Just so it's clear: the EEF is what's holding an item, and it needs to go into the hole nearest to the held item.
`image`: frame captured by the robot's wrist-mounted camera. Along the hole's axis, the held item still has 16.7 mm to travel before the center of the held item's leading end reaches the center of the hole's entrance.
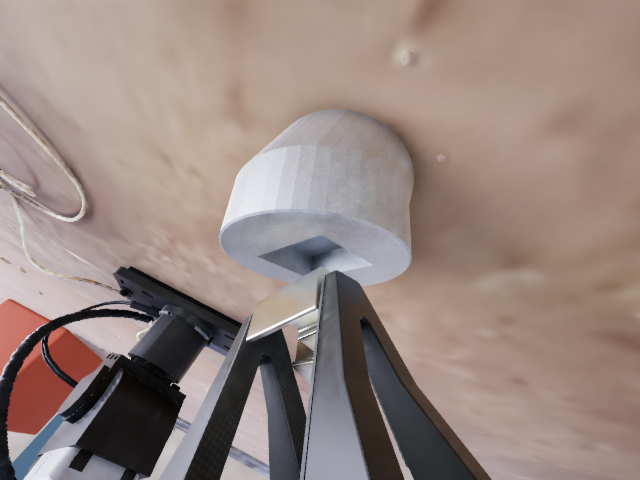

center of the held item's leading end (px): (310, 298)
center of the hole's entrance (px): (314, 260)
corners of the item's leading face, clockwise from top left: (258, 299), (320, 263), (363, 298), (301, 326)
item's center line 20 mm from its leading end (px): (305, 349)
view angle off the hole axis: 69°

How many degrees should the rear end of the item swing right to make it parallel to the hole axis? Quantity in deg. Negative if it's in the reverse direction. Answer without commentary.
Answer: -1

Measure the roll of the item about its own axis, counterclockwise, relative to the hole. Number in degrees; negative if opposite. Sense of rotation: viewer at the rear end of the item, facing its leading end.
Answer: 0

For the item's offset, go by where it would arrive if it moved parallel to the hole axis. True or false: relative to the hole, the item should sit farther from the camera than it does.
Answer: True

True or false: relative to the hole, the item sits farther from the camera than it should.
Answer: False

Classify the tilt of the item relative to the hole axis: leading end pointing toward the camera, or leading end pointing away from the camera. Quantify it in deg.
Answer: away, 23°

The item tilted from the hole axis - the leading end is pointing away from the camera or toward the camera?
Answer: away
